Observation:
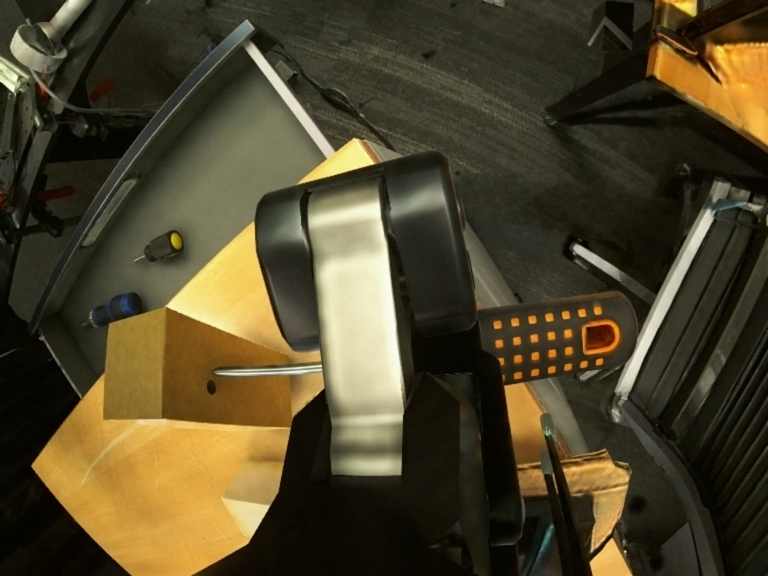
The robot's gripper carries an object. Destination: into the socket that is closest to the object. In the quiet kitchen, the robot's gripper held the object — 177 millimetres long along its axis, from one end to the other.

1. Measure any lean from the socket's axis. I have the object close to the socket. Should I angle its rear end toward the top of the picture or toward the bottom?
Top

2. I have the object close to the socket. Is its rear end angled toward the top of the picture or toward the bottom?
Bottom

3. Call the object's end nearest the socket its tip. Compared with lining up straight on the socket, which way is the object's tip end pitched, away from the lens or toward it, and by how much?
Toward the lens, 5°

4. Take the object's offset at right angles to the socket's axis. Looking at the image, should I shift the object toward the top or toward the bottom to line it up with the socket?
Shift it toward the bottom of the image.

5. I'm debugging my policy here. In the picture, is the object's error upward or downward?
Upward
